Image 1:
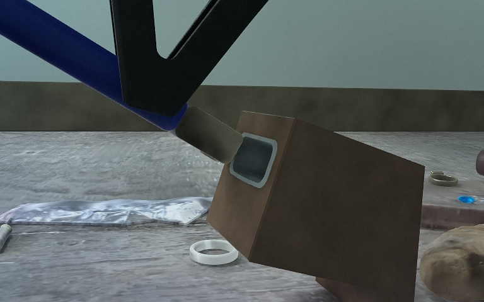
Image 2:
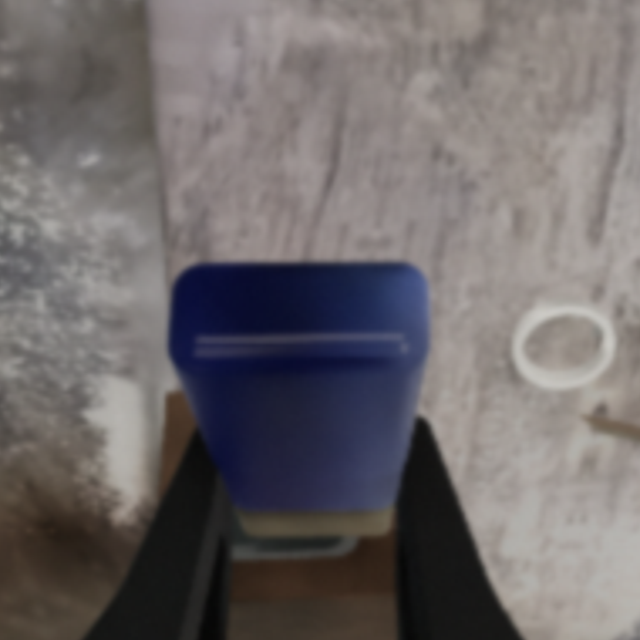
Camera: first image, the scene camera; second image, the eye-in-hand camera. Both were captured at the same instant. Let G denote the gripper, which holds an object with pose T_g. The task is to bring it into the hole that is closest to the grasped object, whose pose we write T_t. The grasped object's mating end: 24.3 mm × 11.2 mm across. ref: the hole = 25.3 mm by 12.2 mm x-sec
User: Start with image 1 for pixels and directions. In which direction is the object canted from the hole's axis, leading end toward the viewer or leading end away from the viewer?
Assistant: Toward
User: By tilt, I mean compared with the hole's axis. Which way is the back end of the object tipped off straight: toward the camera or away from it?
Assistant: The back end is tipped away from the camera.
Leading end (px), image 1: (228,149)
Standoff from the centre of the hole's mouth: 5 mm
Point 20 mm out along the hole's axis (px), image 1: (190,139)
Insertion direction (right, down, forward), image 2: [0.11, 0.57, 0.82]
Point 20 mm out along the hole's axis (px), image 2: (249,461)
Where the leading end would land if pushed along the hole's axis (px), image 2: (320,518)
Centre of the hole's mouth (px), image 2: (268,518)
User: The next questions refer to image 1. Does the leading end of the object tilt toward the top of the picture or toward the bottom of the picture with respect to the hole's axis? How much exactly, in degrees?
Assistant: 13° down
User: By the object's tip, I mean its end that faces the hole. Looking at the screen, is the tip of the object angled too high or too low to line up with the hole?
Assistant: Too low
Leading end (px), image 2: (317,505)
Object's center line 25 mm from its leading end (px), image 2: (315,464)
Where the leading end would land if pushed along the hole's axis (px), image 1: (241,153)
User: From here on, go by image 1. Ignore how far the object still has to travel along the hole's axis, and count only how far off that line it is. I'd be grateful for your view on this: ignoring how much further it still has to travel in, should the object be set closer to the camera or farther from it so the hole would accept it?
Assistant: closer
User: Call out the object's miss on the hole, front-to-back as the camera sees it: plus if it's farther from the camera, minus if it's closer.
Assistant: +9 mm
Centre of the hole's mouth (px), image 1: (251,158)
